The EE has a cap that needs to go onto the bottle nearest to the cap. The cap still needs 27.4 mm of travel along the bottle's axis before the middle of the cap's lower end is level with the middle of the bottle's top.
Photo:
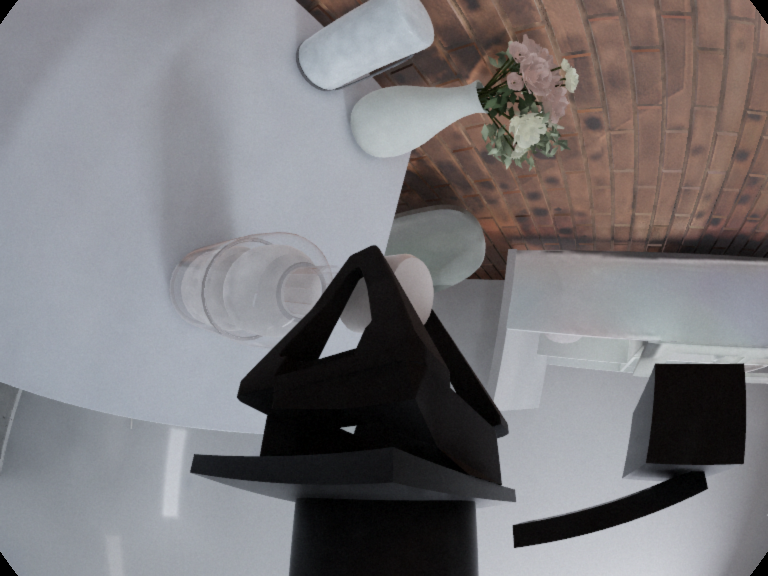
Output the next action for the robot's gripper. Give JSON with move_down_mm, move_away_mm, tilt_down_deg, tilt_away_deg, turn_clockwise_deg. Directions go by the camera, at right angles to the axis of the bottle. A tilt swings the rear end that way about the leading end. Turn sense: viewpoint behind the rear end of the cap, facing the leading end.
{"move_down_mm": 0.0, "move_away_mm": 3.7, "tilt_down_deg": 3, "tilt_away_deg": 1, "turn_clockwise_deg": 0}
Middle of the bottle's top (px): (332, 294)
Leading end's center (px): (364, 296)
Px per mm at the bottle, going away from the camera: 1.3
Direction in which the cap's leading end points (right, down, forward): [-0.77, 0.03, 0.64]
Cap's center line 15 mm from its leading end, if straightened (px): (388, 297)
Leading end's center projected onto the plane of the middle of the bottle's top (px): (327, 293)
